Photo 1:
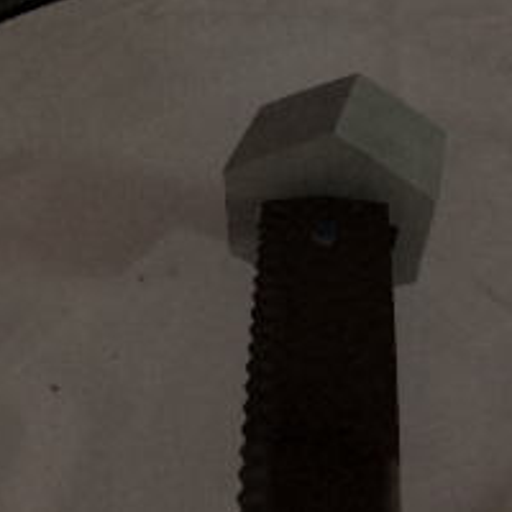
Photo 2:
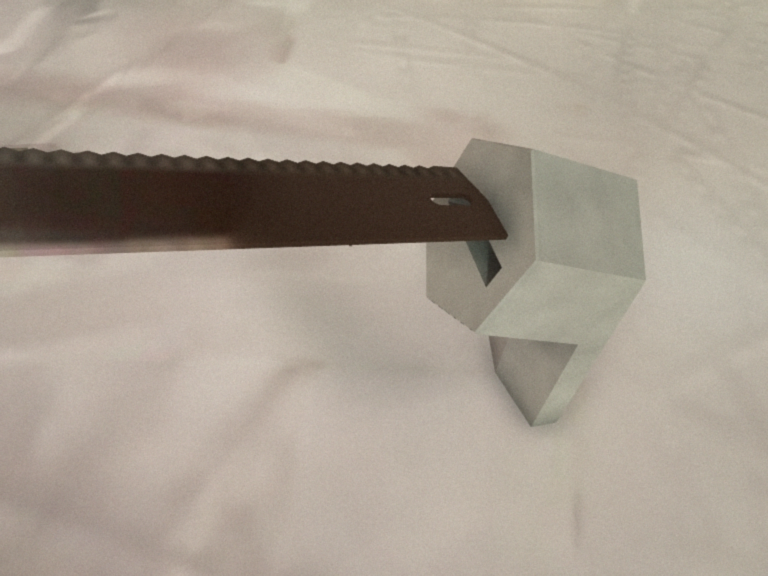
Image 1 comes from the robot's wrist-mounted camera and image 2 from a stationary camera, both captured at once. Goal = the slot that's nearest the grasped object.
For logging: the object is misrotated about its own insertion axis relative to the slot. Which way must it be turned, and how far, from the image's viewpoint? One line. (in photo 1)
clockwise 3 degrees
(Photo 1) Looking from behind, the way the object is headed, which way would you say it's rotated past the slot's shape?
Counterclockwise.
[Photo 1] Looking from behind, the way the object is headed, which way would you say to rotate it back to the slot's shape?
Clockwise.
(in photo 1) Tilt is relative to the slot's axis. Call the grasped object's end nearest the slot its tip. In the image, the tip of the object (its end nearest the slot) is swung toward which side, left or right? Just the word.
left
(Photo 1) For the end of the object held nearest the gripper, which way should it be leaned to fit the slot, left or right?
left
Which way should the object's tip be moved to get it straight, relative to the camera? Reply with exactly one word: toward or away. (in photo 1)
away
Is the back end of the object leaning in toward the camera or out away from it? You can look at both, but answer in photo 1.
away
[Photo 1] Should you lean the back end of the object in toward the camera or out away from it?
toward
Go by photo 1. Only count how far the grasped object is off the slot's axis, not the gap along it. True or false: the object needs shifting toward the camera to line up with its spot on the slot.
False
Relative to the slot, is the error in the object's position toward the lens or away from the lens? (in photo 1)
Toward the lens
